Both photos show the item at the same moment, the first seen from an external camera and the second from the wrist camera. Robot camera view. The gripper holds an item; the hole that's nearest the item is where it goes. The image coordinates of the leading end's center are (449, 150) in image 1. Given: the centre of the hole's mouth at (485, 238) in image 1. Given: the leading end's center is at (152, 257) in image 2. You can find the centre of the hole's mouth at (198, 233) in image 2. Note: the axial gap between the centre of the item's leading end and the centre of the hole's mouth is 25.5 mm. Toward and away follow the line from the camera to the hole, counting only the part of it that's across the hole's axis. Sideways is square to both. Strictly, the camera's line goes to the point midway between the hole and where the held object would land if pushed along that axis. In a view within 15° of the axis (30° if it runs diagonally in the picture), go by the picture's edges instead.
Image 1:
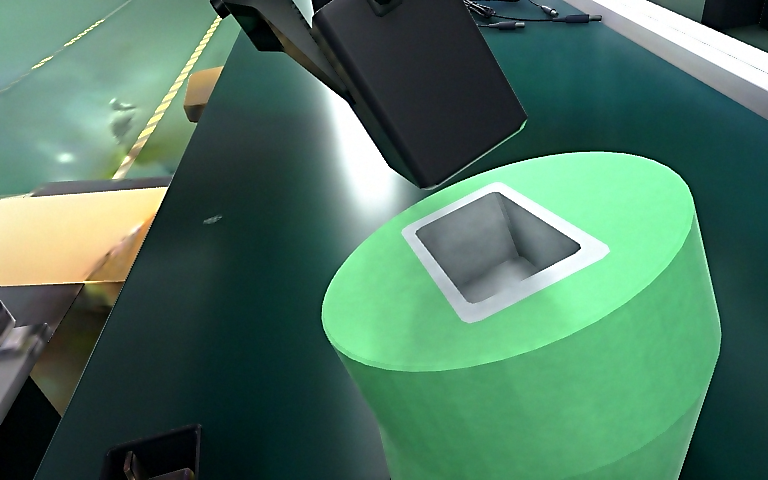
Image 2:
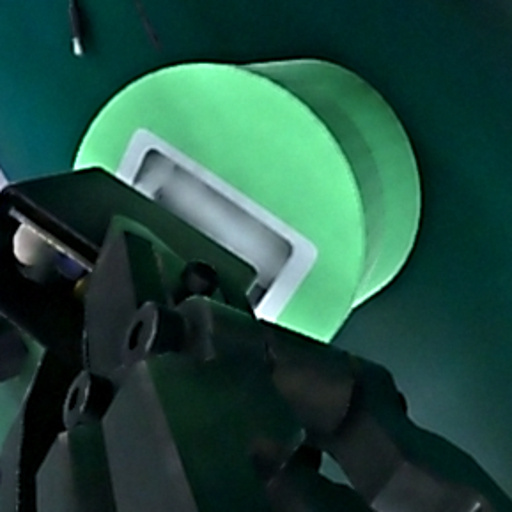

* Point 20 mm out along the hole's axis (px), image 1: (458, 170)
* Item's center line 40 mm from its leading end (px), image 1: (358, 0)
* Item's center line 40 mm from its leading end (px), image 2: (75, 305)
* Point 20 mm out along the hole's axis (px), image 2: (163, 251)
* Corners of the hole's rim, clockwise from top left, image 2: (149, 144), (297, 246), (246, 323), (114, 221)
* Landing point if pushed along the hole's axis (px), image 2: (199, 233)
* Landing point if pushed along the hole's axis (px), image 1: (485, 238)
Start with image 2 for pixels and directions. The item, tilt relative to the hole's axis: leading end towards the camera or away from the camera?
Away
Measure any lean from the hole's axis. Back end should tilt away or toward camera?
away
